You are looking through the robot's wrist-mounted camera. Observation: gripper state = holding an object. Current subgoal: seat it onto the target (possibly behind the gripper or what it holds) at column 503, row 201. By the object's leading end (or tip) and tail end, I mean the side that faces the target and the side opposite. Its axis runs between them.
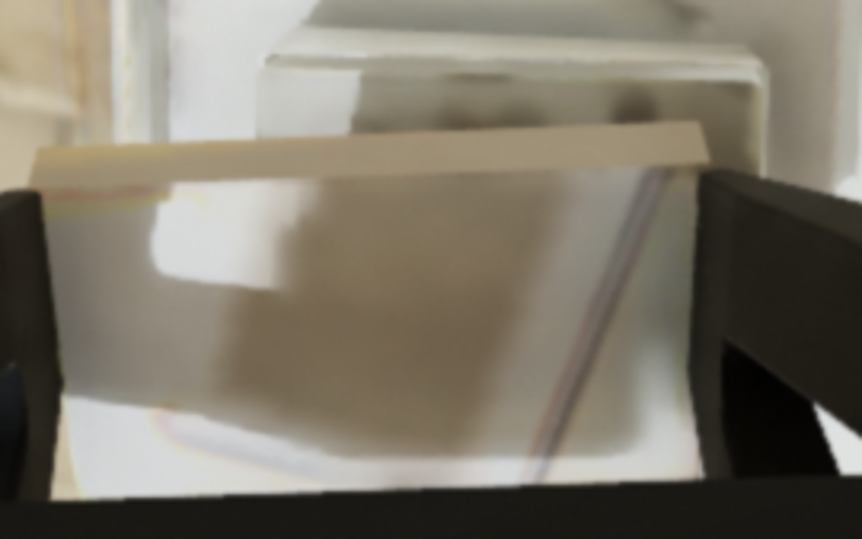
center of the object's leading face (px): [380, 289]
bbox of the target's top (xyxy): [250, 65, 771, 339]
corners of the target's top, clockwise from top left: [250, 65], [771, 79], [763, 339], [254, 314]
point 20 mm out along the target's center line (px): [468, 250]
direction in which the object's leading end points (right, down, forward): [-0.03, -0.53, 0.85]

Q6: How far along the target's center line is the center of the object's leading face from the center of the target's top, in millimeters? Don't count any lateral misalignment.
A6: Hard to tell when looking along the axis: roughly 18 to 37 mm. A side view would help.
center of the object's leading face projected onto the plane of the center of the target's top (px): [454, 202]

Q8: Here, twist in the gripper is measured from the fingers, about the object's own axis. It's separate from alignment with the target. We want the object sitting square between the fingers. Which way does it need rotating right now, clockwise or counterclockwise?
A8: It needs rotating clockwise, by 2.2°.

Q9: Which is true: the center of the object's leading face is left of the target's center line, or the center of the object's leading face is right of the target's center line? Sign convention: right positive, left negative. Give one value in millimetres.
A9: -4.5

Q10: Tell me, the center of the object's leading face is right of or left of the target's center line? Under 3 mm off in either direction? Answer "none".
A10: left

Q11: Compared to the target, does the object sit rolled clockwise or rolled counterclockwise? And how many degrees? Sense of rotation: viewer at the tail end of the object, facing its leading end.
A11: counterclockwise, 1.2 degrees

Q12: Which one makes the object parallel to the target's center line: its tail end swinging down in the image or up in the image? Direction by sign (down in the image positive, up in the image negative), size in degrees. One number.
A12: -22.2

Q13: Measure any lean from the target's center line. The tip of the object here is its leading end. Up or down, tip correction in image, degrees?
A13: Down 22.2°

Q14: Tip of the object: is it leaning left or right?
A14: Left.
